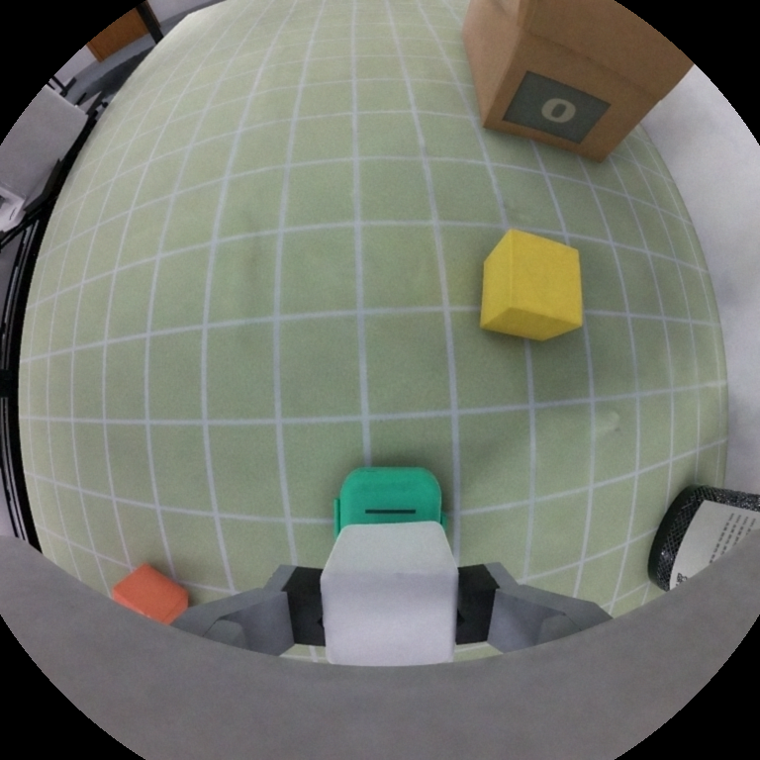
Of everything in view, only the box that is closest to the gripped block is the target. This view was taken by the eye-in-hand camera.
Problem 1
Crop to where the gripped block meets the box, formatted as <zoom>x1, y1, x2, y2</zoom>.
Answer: <zoom>280, 460, 510, 690</zoom>
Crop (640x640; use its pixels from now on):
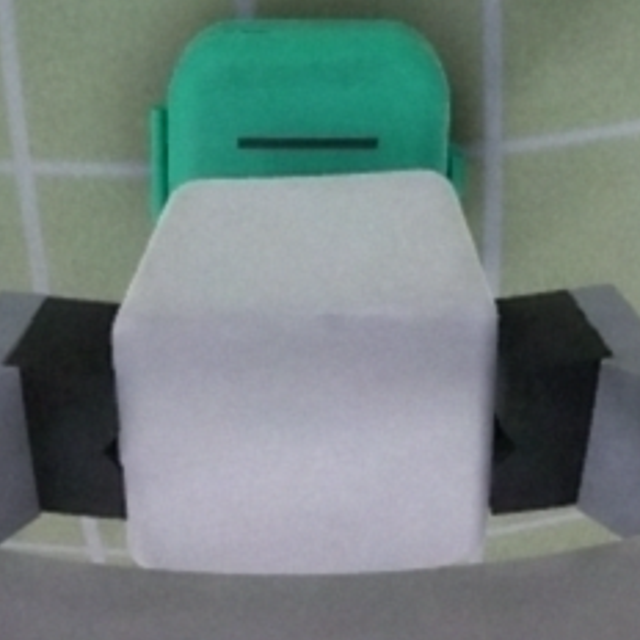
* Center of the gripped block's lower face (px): (311, 298)
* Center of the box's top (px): (307, 224)
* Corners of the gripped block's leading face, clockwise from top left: (164, 175), (451, 164), (448, 398), (180, 408)
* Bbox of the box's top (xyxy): [178, 69, 440, 352]
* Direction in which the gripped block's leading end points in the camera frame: [0.01, 0.17, 0.99]
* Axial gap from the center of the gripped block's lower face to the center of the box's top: 21 mm
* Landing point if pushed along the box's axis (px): (304, 224)
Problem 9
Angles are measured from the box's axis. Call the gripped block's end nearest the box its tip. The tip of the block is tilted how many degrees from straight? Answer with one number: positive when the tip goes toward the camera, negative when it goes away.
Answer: -6°
